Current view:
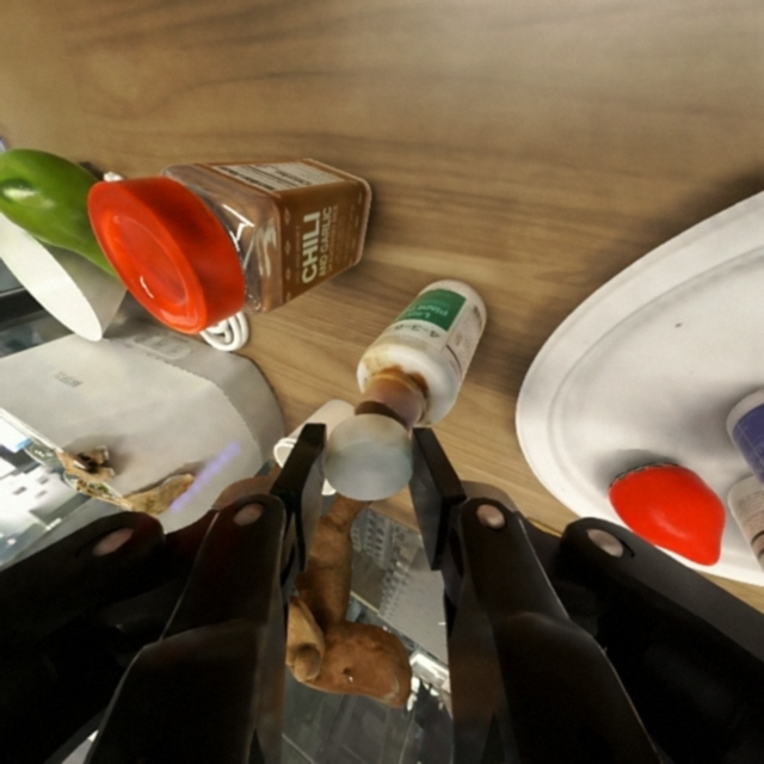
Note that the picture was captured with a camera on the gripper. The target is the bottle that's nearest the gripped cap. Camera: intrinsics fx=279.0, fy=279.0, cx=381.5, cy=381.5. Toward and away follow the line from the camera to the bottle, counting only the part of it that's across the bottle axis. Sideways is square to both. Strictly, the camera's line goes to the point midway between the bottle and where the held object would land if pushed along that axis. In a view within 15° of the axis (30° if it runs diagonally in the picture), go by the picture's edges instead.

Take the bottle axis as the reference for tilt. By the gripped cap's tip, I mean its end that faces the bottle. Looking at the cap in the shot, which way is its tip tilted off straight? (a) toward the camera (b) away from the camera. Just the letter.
b

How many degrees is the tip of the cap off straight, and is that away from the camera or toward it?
18°, away from the camera

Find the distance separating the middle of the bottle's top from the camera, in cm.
10.2 cm

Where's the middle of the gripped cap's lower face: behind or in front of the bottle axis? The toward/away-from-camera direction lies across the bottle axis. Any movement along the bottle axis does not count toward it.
In front

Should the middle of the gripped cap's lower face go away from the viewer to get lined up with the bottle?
Yes

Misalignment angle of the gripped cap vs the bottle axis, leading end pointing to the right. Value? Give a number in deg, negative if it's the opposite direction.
-23

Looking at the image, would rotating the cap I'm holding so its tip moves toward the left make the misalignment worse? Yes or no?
Yes

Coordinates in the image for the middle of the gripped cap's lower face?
[369, 445]

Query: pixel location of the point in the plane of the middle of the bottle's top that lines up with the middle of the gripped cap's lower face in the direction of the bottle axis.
[383, 421]

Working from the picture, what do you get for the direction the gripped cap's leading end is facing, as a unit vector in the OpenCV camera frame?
[-0.04, -0.54, 0.84]

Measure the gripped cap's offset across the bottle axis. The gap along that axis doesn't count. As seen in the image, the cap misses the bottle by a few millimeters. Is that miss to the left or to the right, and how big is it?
To the right, 1.0 mm

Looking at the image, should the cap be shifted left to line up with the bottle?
Yes

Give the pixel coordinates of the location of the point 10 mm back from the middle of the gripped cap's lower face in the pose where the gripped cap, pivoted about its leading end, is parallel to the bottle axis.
[353, 469]

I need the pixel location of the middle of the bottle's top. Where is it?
[379, 422]
